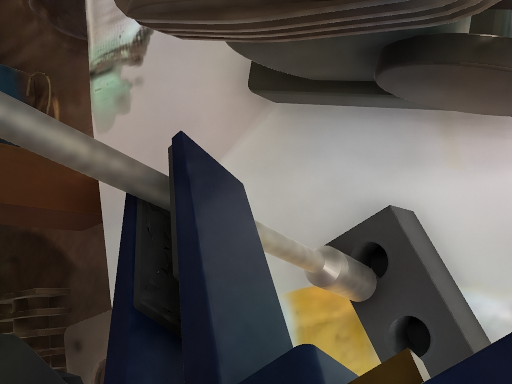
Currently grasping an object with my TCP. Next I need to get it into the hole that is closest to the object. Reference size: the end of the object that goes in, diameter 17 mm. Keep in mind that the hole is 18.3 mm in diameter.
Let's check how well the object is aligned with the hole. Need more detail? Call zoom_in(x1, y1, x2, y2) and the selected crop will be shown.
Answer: zoom_in(270, 220, 400, 350)
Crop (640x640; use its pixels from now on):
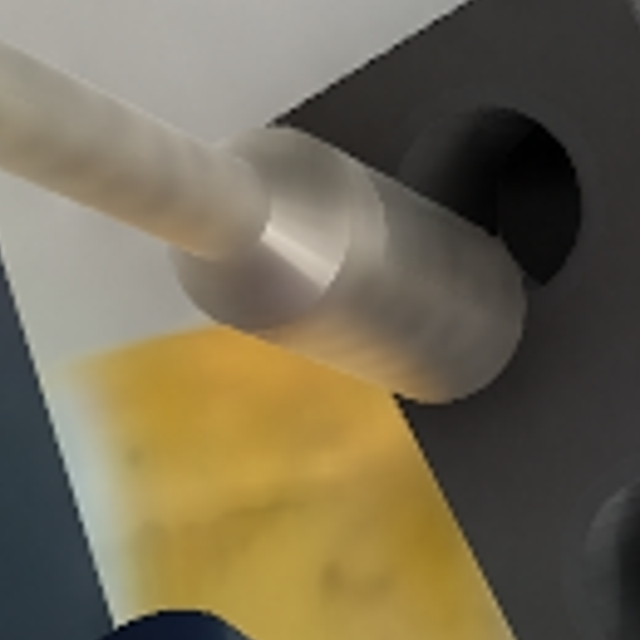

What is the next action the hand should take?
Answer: Tilt the object's back end 12 degrees down in the image, pivoting on its leading end. Shift the object 9.4 mm up in the image and 3.1 mm closer to the camera. Then push it straight in.

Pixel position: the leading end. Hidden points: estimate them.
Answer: [439, 310]

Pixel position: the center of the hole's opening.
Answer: [485, 204]

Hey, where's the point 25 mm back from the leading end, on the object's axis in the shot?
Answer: [317, 256]

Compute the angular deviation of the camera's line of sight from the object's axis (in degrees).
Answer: 26

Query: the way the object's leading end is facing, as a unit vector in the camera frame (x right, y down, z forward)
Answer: [0.56, 0.31, 0.77]

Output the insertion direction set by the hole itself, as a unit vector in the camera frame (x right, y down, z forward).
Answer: [0.54, 0.11, 0.83]
